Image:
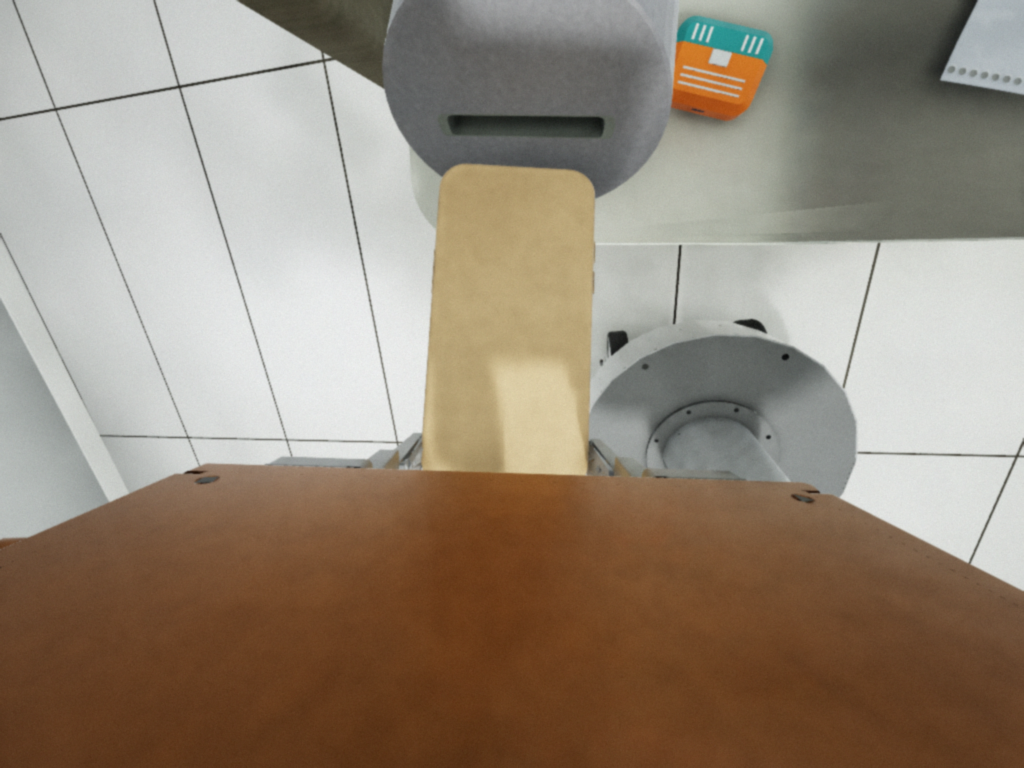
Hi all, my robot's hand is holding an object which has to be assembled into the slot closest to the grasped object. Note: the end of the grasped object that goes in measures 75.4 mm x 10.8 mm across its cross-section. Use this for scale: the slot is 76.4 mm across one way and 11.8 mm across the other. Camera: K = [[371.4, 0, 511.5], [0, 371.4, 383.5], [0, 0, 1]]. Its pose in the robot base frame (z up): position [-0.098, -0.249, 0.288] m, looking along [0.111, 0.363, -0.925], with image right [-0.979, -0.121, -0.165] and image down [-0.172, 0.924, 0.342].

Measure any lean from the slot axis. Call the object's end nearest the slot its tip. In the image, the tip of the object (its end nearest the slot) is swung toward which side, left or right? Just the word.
left

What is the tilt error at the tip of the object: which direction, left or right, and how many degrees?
Left, 5°

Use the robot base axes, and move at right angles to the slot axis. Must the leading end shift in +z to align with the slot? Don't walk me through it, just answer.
Yes

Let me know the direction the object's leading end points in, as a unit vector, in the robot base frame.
[0.14, -0.89, -0.44]

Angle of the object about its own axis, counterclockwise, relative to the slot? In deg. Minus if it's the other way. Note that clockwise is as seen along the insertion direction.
-8

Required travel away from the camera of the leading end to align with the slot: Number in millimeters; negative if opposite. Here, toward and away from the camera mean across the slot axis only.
-4.3

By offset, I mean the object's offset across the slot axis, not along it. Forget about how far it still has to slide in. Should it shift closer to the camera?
Yes

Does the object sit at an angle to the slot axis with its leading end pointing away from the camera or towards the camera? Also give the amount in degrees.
Towards, 2 deg

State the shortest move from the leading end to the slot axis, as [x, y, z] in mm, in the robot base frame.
[-0.6, -2.1, 3.7]
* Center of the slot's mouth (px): (524, 126)
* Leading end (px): (518, 171)
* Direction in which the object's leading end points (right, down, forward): [0.05, -0.99, 0.10]
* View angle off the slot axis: 47 deg
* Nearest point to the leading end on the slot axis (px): (519, 164)
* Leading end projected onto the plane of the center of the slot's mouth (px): (523, 133)
